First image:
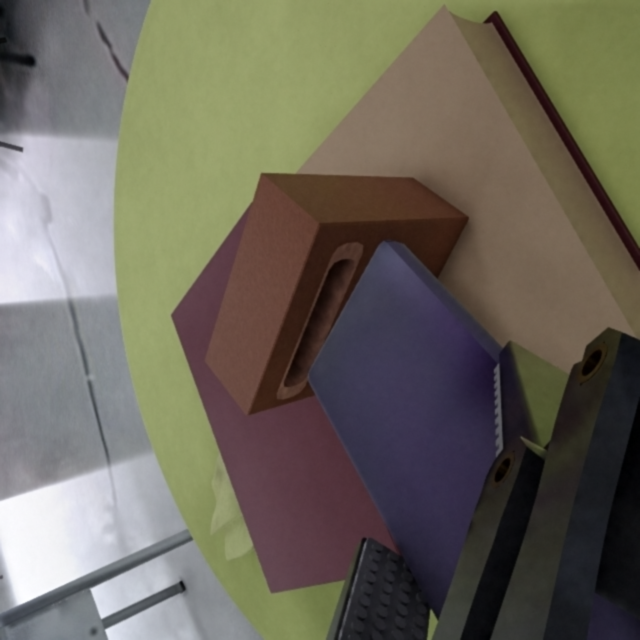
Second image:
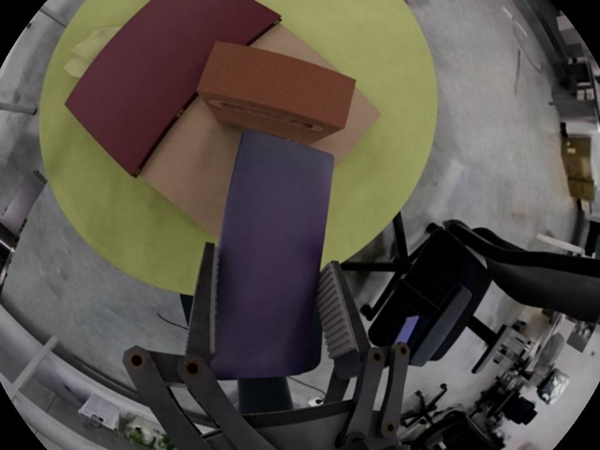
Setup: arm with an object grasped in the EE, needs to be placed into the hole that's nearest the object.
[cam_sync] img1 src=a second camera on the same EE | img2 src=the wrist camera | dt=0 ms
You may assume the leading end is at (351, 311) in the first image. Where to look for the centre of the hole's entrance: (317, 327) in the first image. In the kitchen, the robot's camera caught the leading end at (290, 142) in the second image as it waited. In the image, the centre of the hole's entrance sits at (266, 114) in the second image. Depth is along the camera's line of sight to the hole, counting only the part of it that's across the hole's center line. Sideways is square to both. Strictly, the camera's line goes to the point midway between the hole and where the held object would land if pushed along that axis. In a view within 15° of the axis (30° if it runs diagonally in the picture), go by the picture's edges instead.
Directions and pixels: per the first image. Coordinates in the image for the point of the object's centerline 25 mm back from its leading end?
(382, 355)
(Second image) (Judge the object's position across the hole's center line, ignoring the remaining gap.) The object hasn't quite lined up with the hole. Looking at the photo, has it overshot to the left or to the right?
It has overshot to the right.
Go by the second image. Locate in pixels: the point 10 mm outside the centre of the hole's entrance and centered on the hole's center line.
(262, 128)
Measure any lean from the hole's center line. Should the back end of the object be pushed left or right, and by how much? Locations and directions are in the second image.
Left, 3°
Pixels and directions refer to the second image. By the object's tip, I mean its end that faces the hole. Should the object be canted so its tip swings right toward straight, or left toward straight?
Right
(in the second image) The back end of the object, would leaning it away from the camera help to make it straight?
Yes
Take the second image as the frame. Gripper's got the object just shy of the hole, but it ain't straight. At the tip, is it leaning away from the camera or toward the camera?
Away
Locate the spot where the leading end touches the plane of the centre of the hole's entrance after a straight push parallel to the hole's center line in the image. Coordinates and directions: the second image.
(296, 120)
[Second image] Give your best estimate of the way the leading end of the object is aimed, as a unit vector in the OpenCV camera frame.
[0.14, -0.98, 0.11]
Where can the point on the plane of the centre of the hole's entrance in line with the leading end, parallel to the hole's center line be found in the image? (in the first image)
(326, 287)
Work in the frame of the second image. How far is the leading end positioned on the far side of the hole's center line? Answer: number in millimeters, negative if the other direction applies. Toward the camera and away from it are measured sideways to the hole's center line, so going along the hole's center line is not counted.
-3.1
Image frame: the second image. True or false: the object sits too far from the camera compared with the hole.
False
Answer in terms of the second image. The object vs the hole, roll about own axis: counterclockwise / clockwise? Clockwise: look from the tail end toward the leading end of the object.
clockwise
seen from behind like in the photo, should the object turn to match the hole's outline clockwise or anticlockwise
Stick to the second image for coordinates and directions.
anticlockwise
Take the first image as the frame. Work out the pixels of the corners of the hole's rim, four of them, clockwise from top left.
(332, 260), (358, 257), (304, 382), (280, 389)
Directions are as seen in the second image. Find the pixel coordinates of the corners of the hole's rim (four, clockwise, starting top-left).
(217, 101), (315, 125), (310, 129), (220, 106)
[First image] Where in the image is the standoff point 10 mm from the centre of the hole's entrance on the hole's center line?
(332, 342)
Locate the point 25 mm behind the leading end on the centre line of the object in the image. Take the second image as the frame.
(284, 178)
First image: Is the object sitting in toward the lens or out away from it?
in
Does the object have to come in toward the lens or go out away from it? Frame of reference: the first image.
out
